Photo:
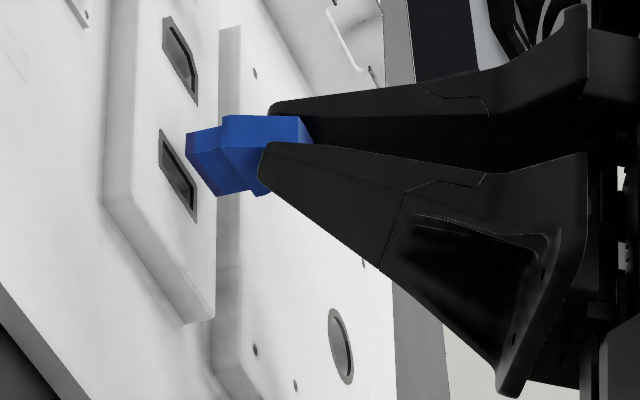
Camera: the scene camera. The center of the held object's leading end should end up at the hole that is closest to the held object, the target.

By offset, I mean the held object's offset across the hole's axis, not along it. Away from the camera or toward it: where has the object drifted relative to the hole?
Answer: Away from it
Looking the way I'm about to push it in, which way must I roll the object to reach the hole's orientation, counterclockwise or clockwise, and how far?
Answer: Clockwise, 4°.
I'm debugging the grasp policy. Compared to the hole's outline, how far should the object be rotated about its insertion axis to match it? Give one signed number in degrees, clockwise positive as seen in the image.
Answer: 4°
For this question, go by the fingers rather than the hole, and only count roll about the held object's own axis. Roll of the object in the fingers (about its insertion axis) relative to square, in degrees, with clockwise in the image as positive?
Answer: -9°
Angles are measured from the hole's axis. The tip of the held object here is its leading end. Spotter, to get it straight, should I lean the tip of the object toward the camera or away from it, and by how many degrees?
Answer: Toward the camera, 3°
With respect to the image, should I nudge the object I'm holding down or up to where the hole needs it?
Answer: down
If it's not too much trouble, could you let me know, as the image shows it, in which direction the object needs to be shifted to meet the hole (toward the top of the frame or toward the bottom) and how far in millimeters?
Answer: Toward the bottom of the frame, 1.1 mm
